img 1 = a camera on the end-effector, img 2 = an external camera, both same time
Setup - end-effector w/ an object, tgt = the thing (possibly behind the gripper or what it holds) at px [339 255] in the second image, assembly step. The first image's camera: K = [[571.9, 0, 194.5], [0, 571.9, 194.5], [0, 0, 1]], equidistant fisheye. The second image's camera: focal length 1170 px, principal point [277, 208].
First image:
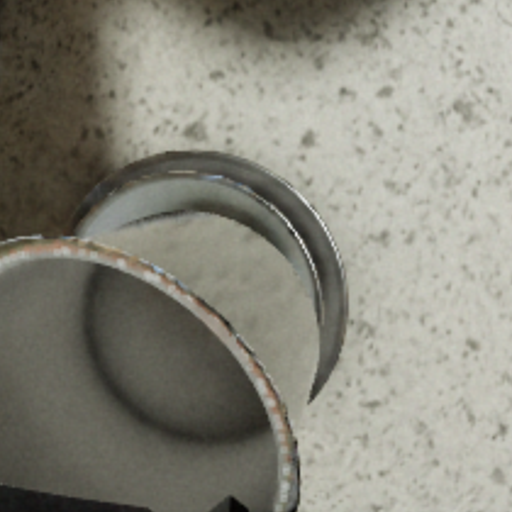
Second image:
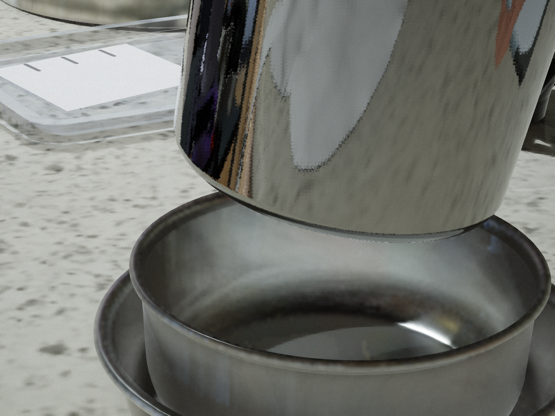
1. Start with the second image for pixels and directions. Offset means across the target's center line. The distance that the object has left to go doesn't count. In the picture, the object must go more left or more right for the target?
More right
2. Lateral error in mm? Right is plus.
-1.5 mm
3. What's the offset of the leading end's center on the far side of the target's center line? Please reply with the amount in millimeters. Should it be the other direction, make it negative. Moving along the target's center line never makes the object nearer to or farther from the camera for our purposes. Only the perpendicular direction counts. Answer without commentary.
10.8
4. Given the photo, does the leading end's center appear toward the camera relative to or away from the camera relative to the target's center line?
away
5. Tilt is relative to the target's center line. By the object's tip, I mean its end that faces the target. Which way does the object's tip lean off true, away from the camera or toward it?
Away
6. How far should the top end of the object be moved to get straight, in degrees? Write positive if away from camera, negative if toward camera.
+4°
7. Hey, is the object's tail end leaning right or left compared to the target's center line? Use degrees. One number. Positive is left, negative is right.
-10
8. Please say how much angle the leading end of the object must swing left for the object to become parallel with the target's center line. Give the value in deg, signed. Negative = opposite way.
-10
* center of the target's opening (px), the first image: [180, 312]
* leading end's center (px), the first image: [194, 333]
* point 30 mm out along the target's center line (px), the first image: [159, 329]
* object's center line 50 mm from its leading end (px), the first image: [133, 396]
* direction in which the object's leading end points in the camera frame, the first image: [0.33, -0.14, 0.93]
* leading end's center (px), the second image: [337, 161]
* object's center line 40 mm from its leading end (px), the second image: [370, 20]
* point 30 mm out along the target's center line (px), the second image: [343, 150]
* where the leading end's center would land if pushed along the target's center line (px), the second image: [334, 238]
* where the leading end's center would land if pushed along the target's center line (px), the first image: [207, 320]
